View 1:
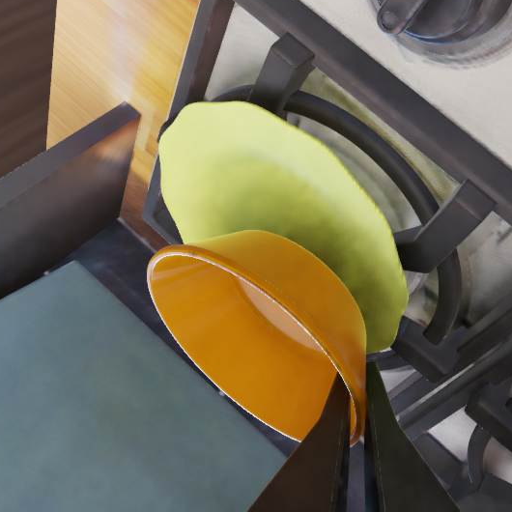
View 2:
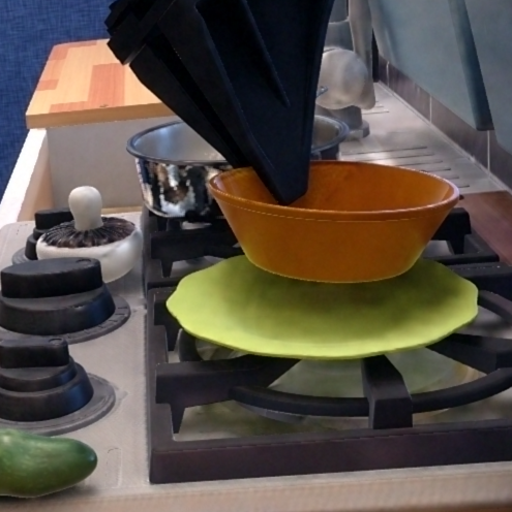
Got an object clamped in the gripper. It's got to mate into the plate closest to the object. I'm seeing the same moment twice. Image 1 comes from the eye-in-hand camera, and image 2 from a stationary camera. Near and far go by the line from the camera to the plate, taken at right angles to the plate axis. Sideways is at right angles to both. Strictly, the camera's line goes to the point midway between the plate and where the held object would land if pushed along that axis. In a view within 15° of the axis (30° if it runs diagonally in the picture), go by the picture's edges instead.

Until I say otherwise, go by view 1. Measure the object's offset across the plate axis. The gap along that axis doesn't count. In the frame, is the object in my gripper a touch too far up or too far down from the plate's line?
down

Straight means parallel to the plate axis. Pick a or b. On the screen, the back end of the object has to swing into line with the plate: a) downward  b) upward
b

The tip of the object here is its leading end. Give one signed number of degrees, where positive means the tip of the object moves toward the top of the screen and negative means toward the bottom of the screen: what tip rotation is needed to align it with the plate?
-4

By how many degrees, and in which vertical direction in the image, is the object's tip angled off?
4° up

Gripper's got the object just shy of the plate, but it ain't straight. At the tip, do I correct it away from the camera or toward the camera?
Away
